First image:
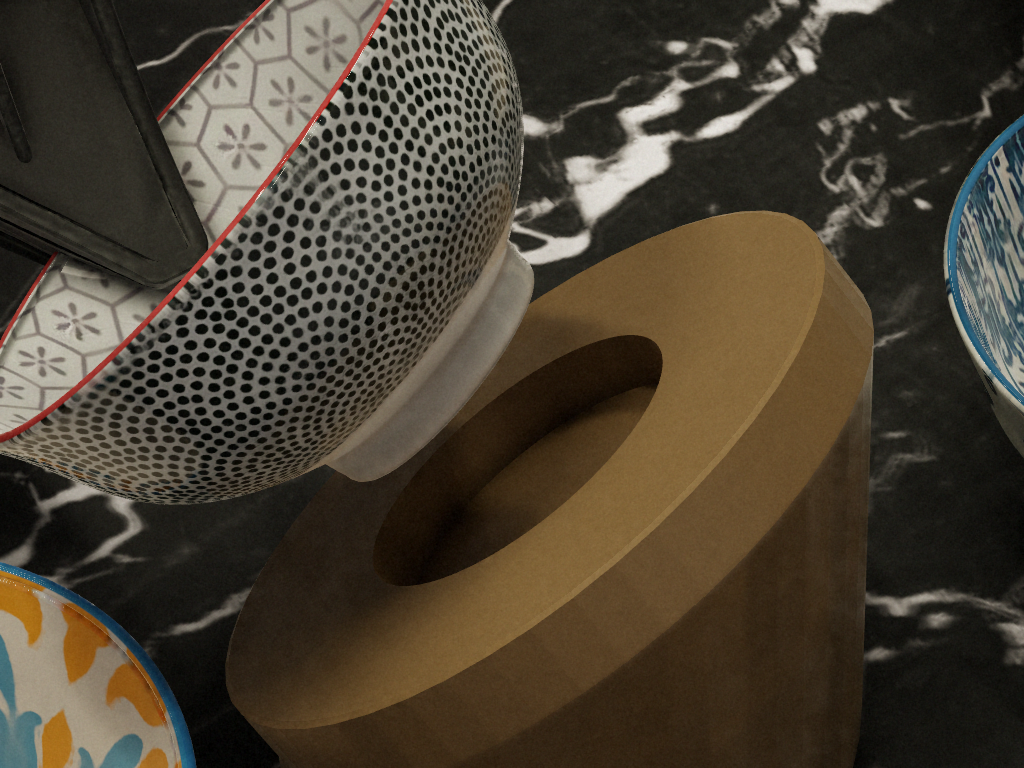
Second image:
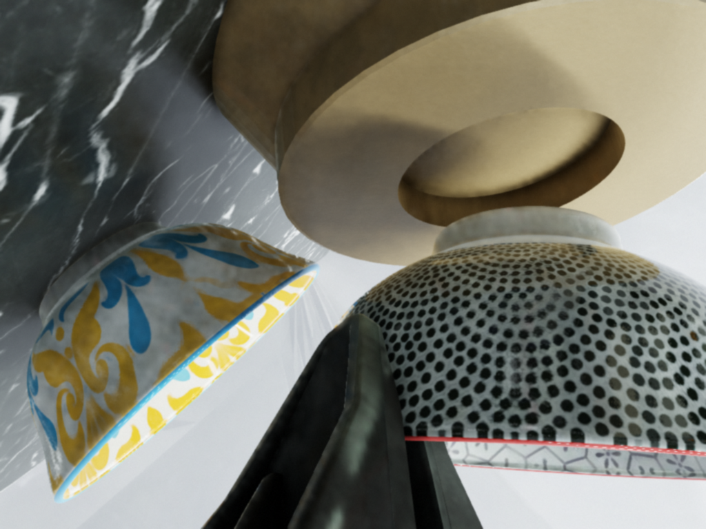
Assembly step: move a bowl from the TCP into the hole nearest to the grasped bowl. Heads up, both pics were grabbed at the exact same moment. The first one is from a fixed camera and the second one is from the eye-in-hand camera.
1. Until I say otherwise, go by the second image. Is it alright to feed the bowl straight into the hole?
Not yet. Swing the bowl's back end 11 deg to the right, pivoting on its leading end. Then guide it straight in.
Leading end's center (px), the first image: (444,374)
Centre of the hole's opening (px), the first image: (515,458)
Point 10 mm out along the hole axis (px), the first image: (481,417)
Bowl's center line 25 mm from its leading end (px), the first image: (336,285)
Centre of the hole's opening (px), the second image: (507,177)
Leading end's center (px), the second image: (523,242)
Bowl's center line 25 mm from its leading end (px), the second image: (525,331)
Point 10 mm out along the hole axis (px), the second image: (515,208)
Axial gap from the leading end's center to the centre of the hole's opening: 20.6 mm
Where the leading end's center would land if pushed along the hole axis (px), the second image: (507,178)
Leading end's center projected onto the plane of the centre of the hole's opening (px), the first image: (515,459)

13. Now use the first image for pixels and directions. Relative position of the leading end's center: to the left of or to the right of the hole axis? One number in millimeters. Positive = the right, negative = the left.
-0.3
